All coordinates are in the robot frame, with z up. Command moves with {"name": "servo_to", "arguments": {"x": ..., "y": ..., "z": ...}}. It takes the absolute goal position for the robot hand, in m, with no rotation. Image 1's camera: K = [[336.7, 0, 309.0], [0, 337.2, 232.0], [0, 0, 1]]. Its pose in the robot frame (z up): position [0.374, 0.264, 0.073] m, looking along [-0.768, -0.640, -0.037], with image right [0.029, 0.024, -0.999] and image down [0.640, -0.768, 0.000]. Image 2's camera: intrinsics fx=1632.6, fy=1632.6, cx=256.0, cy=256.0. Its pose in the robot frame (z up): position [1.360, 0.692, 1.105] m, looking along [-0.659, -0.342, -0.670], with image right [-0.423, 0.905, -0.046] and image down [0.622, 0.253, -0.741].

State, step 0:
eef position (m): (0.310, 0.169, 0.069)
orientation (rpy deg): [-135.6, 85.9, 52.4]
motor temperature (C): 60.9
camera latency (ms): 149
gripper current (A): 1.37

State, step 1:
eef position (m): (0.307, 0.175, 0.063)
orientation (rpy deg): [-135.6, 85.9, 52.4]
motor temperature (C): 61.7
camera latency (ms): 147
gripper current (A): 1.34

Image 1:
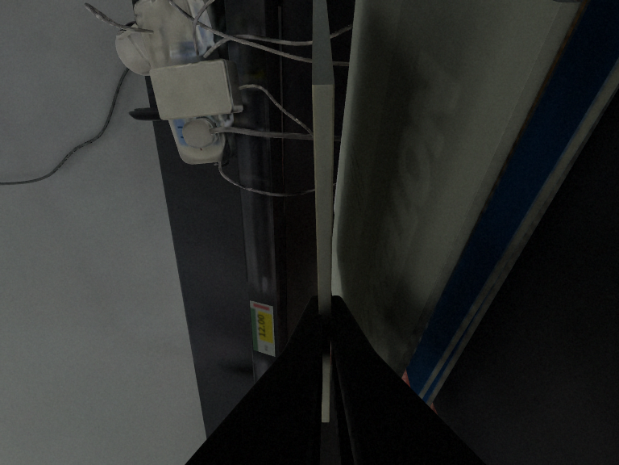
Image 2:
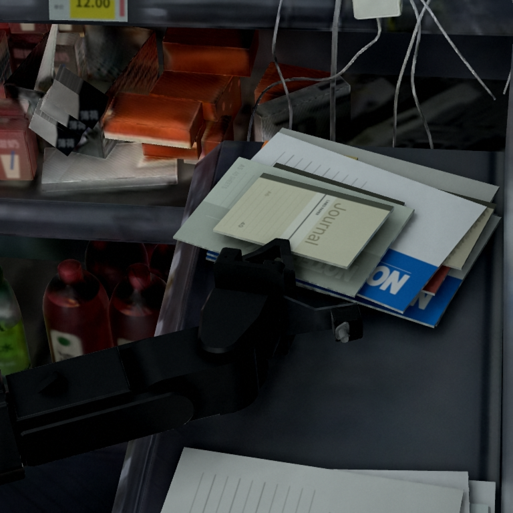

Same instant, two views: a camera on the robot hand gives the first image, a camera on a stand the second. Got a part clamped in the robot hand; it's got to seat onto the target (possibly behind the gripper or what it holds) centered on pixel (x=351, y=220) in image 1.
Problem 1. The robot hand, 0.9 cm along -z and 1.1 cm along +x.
{"name": "servo_to", "arguments": {"x": 0.318, "y": 0.175, "z": 0.054}}
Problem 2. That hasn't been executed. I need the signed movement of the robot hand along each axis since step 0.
(-0.003, 0.006, -0.006)
